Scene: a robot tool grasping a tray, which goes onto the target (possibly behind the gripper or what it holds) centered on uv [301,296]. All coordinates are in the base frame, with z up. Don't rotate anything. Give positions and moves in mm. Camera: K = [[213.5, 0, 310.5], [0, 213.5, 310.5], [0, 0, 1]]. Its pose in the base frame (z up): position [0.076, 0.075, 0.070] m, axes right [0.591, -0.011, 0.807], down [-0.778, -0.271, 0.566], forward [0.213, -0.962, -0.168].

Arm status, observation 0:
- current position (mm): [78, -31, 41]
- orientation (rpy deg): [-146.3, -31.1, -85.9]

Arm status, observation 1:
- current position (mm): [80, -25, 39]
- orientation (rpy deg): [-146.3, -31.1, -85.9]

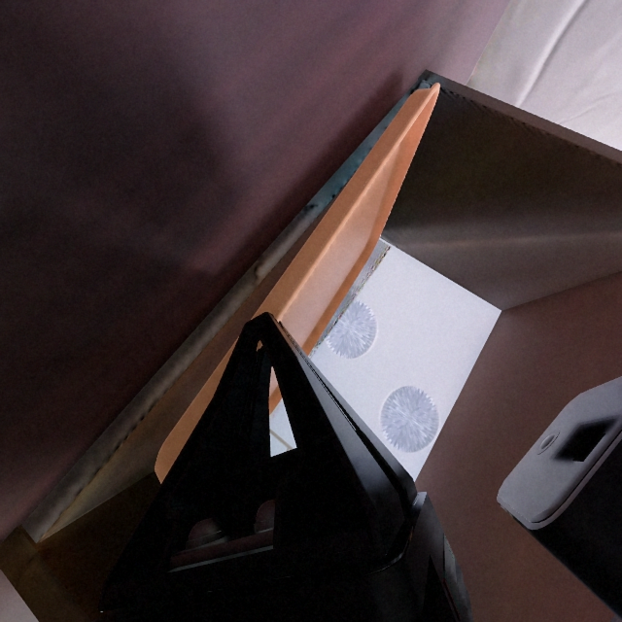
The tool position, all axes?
[80, -25, 39]
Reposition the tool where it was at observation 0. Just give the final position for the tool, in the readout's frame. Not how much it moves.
[78, -31, 41]
